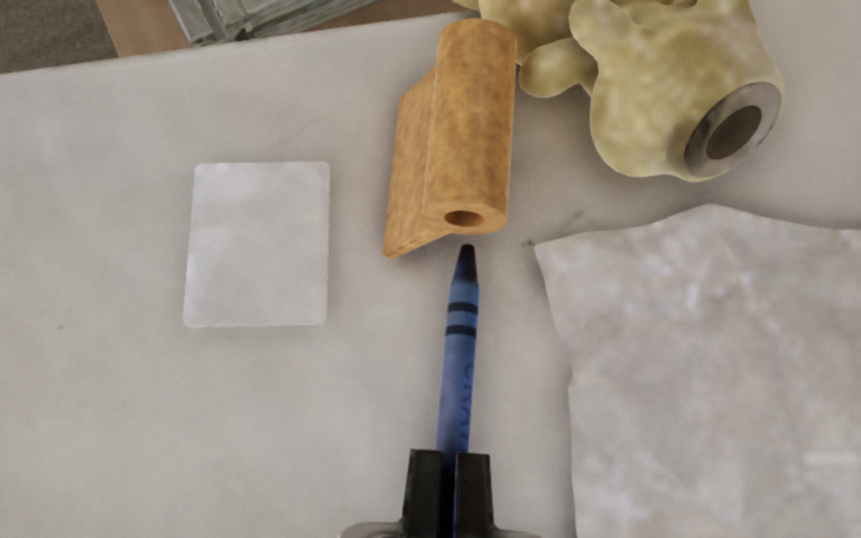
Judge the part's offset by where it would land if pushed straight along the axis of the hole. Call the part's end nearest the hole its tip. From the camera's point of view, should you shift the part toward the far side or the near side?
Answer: The near side
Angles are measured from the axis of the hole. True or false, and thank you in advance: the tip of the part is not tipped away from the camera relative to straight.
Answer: False
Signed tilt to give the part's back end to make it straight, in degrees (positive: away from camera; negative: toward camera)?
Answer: +3.8°
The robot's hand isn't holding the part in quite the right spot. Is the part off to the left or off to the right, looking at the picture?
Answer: It's off to the right.
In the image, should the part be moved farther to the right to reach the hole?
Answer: No
